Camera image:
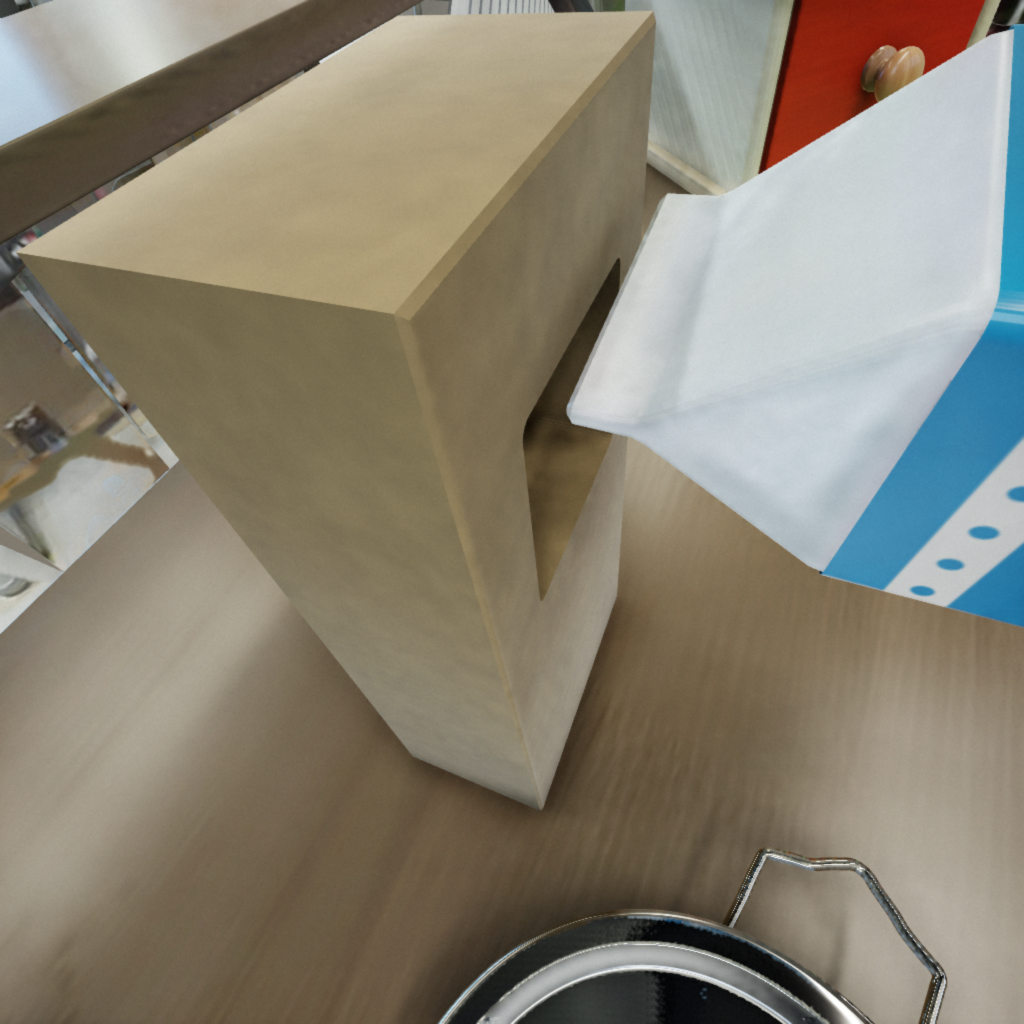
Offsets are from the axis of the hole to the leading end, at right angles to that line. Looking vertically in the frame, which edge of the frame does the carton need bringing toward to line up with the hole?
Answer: The bottom edge
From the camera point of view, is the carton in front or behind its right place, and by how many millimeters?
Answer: In front, 16.4 mm
